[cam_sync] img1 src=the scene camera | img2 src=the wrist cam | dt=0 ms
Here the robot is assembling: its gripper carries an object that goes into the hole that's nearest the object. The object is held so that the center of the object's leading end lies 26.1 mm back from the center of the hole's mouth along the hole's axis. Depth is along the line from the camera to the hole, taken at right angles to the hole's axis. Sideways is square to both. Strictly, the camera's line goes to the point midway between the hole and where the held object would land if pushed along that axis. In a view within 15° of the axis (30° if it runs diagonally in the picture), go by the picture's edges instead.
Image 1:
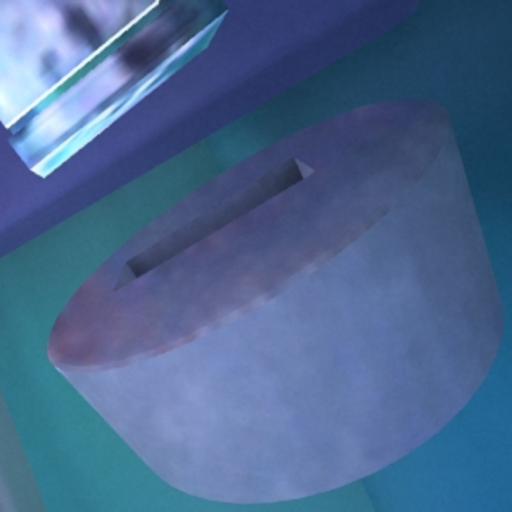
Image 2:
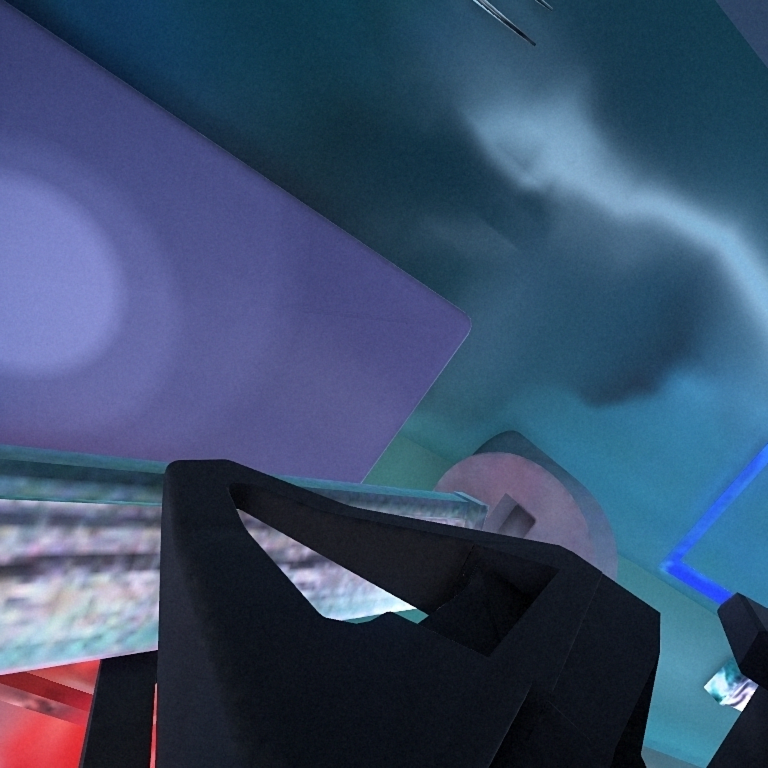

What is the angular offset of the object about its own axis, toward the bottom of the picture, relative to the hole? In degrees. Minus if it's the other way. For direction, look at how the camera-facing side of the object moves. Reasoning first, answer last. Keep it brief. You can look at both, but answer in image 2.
Across its leading end, its midline runs from [447, 598] to [476, 499]
Matched to the hole, that would run from [437, 586] to [488, 508]
So it's rolled about 18° toward the top of the picture
Answer: -18
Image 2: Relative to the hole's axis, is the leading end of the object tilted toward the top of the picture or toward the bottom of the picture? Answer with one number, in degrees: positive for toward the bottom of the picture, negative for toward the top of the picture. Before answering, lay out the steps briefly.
Leading end at [462, 548]
50 mm back along its center line: [359, 551]
If it were straight, that would be at [370, 557]
The difference has a component of 6.8 px toward the top of the picture
At about 3.62 px/mm, that's 6.8 / 3.62 = 1.9 mm
Its tail end leans asin(1.9 / 50) = 2° that way, so its leading end points toward the bottom of the picture
Answer: 2
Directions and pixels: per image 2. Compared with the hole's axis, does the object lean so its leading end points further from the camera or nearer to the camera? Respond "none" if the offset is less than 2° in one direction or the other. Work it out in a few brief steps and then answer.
If it were straight, the object would be seen about 33° from end-on
It's seen about 38° from end-on
Its tail end leans 38 - 33 = 5° further from the camera, so its leading end points nearer to the camera
Answer: nearer
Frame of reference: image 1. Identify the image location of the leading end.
[125, 103]
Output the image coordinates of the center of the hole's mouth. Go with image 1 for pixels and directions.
[202, 225]
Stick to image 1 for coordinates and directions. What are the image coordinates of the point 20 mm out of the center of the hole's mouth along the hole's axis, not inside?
[146, 133]
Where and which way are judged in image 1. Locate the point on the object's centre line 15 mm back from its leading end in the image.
[69, 19]
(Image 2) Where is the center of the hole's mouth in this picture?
[493, 543]
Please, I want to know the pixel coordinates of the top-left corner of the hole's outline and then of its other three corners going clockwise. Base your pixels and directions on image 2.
[505, 492], [537, 519], [481, 596], [455, 565]
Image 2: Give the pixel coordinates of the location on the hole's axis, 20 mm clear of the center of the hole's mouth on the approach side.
[469, 546]
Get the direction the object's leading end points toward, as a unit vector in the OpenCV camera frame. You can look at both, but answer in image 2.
[0.76, 0.25, 0.61]
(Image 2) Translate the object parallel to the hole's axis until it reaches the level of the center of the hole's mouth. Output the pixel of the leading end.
[494, 545]
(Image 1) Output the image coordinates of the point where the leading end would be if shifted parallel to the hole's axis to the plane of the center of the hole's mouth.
[201, 227]
